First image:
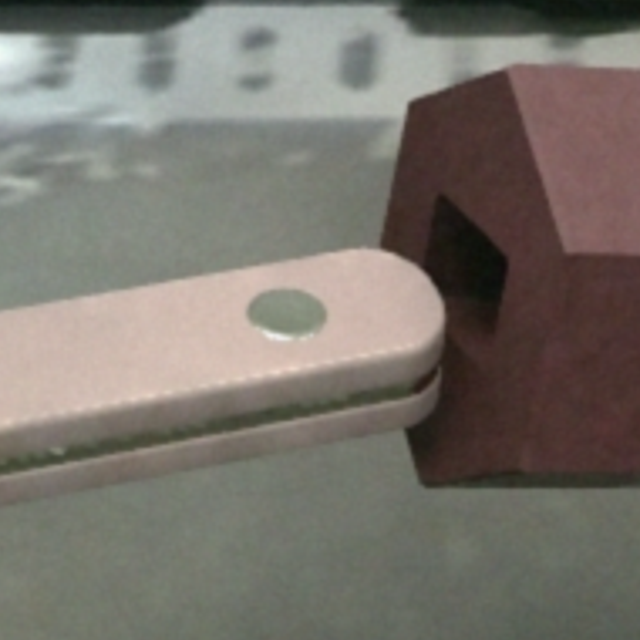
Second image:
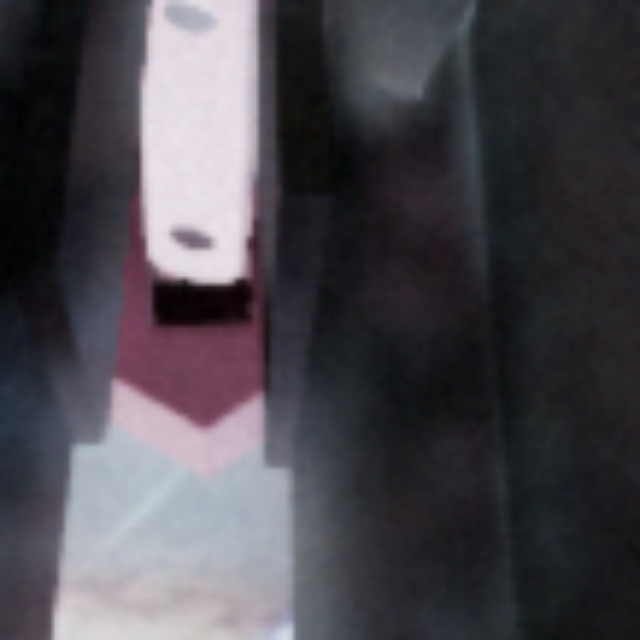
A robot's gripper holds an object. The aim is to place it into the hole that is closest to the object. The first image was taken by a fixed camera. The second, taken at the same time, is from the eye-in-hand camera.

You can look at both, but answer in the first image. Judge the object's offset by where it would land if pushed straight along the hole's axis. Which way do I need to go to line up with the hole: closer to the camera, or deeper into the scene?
Closer to the camera.

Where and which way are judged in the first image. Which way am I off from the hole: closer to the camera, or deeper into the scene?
Deeper into the scene.

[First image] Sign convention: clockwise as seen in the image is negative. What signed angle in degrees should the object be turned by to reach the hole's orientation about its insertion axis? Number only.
15

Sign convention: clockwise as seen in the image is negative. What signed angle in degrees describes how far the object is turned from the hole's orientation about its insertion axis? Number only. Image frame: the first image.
-15

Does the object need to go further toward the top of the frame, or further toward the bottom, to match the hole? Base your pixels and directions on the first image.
Further toward the top

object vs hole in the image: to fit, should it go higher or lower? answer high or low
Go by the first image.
high

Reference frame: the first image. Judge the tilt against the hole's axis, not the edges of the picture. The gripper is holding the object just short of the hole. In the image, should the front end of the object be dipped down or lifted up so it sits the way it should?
down

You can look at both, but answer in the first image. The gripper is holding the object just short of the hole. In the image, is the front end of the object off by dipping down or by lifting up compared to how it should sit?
up

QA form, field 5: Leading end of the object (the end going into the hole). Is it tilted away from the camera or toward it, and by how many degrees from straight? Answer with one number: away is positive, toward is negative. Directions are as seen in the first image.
-6°

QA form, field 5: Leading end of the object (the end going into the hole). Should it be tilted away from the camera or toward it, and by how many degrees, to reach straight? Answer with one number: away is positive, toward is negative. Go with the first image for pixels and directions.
6°
